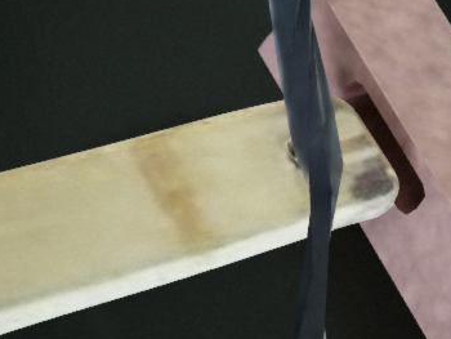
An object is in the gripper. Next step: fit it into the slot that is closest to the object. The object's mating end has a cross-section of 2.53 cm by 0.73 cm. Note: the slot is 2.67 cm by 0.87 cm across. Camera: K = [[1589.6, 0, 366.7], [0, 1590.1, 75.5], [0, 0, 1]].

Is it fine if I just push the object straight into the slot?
No. Roll the object 3 degrees clockwise, as seen from its tail end. Then guide it straight in.

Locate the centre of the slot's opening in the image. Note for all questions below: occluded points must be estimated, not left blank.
(380, 147)

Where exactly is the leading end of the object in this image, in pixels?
(371, 149)

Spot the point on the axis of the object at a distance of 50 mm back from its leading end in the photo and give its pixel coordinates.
(149, 210)

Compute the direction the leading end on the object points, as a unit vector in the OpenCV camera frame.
[0.72, -0.17, 0.68]

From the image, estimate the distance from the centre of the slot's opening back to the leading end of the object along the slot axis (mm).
2.9 mm

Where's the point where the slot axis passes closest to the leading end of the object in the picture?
(369, 150)

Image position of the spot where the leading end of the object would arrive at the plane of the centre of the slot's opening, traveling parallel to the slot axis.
(382, 146)

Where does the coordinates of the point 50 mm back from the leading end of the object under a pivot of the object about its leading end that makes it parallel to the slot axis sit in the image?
(154, 207)
